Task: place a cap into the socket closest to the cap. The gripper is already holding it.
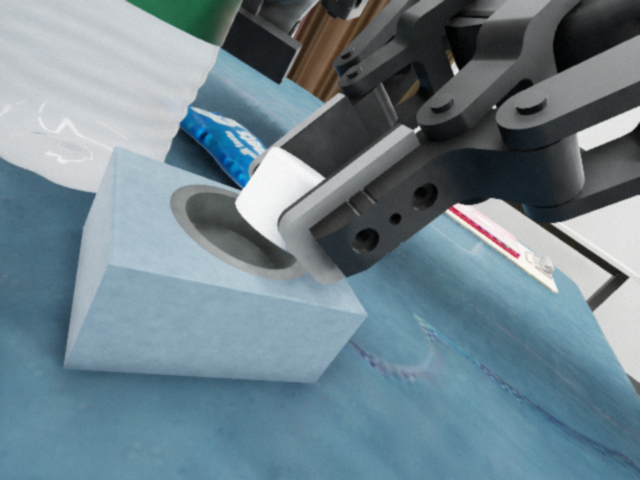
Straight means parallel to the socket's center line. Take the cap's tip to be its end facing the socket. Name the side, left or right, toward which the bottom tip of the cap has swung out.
left

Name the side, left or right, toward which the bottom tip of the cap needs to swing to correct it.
right

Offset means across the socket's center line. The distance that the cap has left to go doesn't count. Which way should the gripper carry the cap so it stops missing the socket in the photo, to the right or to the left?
It should carry it to the left.

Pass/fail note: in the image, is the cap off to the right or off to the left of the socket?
Off to the right

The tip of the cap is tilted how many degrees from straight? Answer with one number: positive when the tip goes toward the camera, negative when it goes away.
+9°

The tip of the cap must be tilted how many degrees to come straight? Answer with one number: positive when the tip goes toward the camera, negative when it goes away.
-9°

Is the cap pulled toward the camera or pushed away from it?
pulled

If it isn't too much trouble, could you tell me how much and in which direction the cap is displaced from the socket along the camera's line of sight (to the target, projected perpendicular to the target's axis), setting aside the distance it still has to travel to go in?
1.1 mm toward the camera

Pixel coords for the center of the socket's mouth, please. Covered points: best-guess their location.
[245, 228]

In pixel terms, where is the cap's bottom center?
[278, 232]

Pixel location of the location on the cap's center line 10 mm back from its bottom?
[300, 204]

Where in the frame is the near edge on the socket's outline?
[227, 253]

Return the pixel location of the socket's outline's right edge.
[298, 259]

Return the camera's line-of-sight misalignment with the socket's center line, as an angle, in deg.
65

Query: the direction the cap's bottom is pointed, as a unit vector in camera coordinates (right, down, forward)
[-0.61, 0.77, 0.19]

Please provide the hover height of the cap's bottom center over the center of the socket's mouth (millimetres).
4.7

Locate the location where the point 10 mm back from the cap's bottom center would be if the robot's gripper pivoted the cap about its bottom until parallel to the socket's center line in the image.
[296, 203]

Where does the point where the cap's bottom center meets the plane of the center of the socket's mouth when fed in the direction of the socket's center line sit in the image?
[270, 244]

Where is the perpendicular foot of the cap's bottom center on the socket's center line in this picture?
[252, 215]

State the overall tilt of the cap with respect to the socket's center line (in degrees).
11
